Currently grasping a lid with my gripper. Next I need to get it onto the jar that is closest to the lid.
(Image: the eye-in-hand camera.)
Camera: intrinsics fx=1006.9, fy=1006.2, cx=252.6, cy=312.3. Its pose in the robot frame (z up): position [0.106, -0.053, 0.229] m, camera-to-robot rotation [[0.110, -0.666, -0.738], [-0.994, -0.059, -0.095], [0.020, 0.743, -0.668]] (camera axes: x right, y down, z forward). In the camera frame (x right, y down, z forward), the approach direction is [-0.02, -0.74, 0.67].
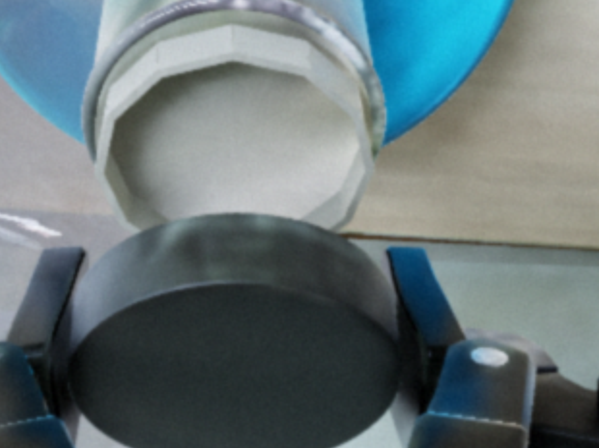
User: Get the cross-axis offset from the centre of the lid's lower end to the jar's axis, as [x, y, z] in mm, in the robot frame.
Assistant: [14.2, 1.2, 0.0]
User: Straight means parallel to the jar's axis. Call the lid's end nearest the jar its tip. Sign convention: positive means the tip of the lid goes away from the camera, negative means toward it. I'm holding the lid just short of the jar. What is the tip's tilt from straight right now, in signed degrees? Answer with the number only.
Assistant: -4
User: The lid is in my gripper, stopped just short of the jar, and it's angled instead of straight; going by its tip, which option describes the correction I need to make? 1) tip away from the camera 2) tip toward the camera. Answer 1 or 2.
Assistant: 1
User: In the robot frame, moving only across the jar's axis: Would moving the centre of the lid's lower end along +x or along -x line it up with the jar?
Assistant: +x
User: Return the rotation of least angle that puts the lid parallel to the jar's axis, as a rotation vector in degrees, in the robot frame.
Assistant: [-1, 4, 0]
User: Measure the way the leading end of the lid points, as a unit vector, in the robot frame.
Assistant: [0.08, 0.01, -1.00]
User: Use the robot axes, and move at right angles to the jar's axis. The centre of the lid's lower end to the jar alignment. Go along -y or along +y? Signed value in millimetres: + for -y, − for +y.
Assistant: -1
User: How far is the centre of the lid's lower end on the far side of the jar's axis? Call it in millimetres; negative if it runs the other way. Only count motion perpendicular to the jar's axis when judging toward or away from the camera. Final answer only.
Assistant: +14
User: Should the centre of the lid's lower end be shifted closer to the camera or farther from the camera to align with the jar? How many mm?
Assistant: Closer, 14 mm
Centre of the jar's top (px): (234, 172)
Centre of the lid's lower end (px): (234, 321)
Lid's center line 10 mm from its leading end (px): (235, 375)
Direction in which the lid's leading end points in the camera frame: [-0.03, -0.79, 0.61]
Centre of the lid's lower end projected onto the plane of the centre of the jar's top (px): (233, 237)
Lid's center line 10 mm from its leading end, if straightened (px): (235, 372)
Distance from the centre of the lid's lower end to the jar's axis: 14 mm
